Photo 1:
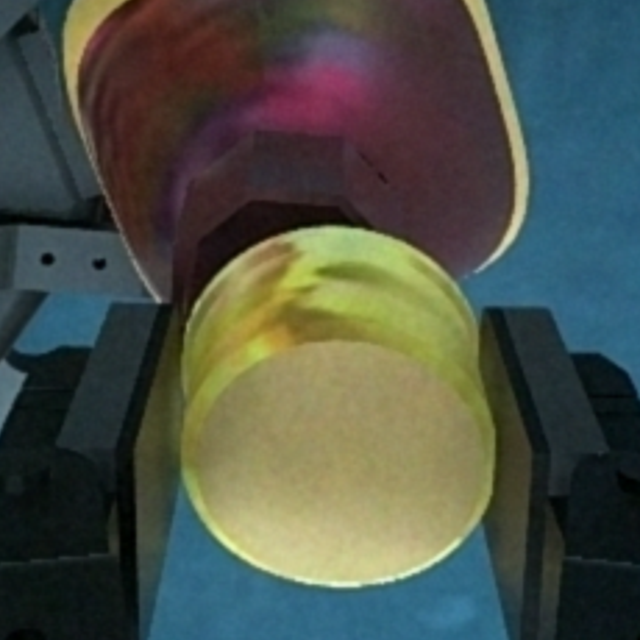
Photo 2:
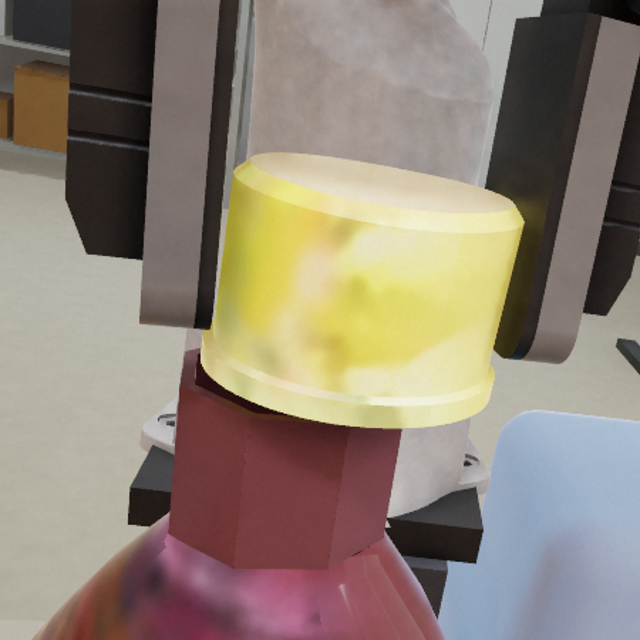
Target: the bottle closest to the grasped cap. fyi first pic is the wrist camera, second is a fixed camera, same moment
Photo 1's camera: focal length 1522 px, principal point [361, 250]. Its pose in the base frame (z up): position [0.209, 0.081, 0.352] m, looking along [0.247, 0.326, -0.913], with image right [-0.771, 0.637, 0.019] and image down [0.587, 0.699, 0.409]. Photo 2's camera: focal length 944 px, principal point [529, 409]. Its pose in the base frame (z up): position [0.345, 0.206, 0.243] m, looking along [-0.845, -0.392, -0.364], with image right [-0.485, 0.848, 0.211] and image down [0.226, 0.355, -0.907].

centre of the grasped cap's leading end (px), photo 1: [332, 359]
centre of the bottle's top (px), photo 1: [286, 297]
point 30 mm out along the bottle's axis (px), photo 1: [277, 436]
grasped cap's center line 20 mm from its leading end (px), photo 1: [334, 452]
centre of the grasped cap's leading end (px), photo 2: [349, 374]
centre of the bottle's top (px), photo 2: [295, 376]
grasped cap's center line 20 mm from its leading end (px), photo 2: [377, 205]
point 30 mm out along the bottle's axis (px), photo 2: [327, 126]
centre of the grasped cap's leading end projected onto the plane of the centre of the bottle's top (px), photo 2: [345, 399]
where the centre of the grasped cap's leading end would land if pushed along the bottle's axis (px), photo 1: [332, 346]
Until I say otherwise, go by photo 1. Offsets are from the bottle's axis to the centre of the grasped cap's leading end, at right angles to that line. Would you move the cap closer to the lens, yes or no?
Yes
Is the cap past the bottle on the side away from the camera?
Yes
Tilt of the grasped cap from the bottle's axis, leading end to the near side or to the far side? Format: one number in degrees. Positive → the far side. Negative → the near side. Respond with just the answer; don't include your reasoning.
+1
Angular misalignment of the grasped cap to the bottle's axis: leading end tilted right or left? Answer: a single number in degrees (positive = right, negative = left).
-1
